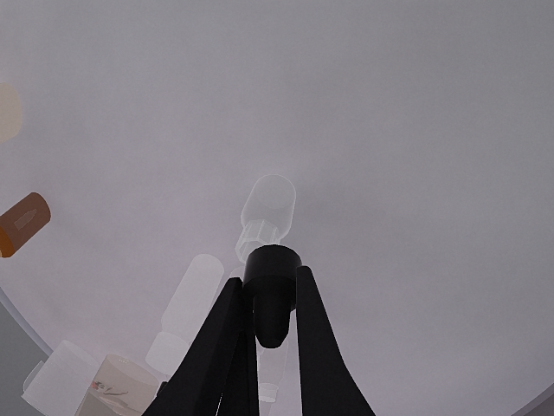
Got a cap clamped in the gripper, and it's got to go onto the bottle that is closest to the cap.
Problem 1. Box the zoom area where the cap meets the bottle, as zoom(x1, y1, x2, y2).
zoom(180, 190, 370, 380)
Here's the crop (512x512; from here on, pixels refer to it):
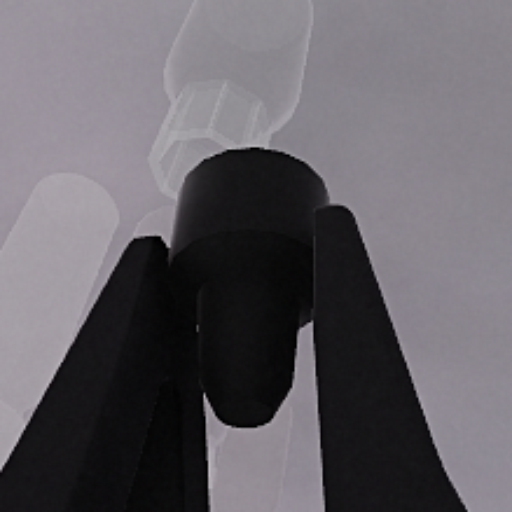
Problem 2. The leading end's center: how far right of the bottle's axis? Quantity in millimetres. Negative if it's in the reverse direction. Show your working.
Leading end at [254, 205], bottle at [202, 172]
Gap along the axis ≈ 2.6 mm
Pushed straight on, it lands at [257, 191]
Its miss has a component of 57.6 px right
Scale that way ≈ 8.13 px/mm
Offset = 57.6 / 8.13 = 7.1 mm
Answer: +7.1
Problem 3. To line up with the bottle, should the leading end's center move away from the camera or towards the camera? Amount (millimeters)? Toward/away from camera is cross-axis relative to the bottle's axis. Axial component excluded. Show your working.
Leading end at [254, 205], bottle at [202, 172]
Gap along the axis ≈ 2.6 mm
Pushed straight on, it lands at [257, 191]
Its miss has a component of 3.6 px away from the camera
Scale that way ≈ 5.95 px/mm
Offset = 3.6 / 5.95 = 0.6 mm
Answer: 0.6 mm towards
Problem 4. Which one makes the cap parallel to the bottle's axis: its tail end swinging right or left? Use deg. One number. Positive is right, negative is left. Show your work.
Leading end at [254, 205]
20 mm back along its center line: [245, 338]
If it were straight, that would be at [224, 336]
The difference has a component of 20.4 px right
At about 9.85 px/mm, that's 20.4 / 9.85 = 2.1 mm
Its tail end leans asin(2.1 / 20) = 6° that way, so its leading end points left
Answer: -6
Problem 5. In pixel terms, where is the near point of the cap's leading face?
[271, 148]
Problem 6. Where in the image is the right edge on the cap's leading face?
[327, 218]
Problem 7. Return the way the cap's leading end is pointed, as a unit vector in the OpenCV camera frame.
[0.04, -0.53, 0.85]
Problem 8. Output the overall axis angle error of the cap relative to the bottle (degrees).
6
